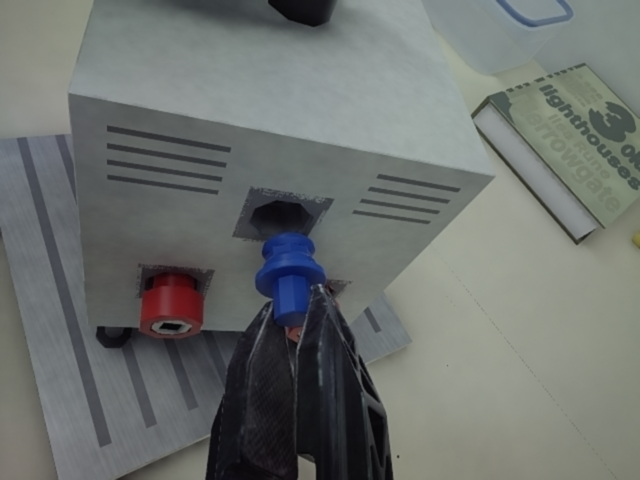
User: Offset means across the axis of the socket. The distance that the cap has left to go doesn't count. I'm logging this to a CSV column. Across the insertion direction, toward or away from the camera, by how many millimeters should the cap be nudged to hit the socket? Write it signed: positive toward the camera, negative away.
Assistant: 8.9
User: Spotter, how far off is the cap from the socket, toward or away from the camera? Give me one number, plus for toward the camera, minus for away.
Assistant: -8.9 mm
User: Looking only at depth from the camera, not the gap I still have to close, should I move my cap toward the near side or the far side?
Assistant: Toward the near side.
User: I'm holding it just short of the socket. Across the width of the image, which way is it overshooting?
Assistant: To the right.
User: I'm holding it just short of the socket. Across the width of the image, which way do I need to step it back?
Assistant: To the left.
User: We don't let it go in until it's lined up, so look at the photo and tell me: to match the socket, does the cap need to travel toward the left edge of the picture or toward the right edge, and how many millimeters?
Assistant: Toward the left edge, 2.1 mm
